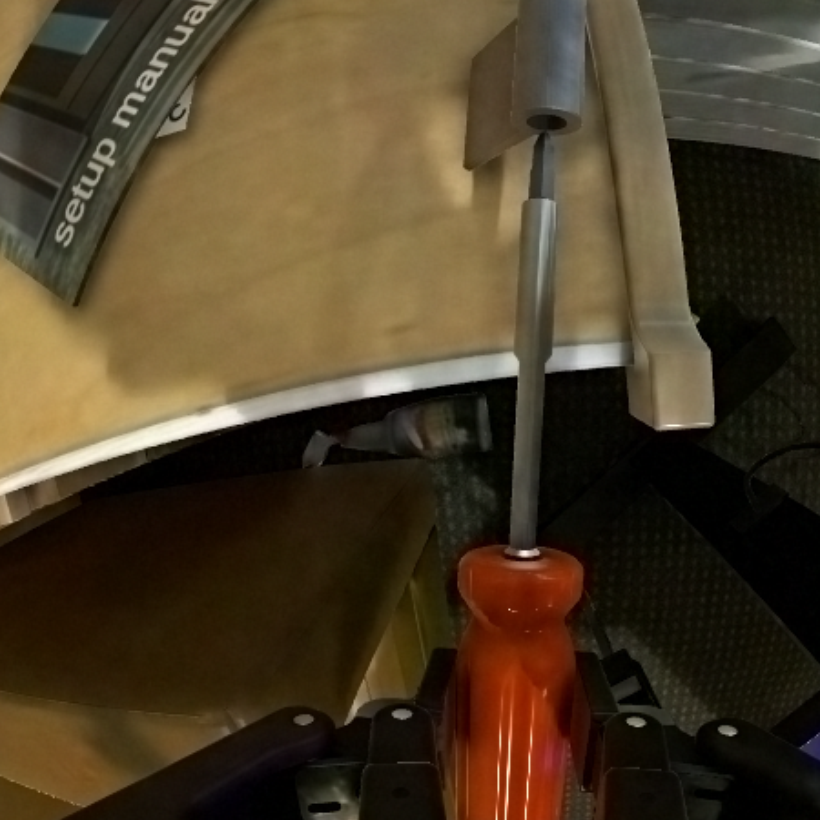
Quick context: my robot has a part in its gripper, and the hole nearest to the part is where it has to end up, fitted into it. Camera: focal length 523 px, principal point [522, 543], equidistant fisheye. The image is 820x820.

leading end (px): [544, 133]
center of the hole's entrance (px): [546, 122]
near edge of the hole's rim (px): [547, 114]
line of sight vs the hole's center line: 64°
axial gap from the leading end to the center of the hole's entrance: 2 mm
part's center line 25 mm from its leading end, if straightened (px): [540, 222]
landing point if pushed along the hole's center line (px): [544, 127]
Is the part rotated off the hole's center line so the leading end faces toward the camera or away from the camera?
away
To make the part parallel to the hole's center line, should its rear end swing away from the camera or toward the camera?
away
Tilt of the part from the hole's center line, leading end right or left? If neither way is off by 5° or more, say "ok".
ok
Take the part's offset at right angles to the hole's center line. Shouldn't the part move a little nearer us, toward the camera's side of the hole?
Yes
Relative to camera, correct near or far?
Near
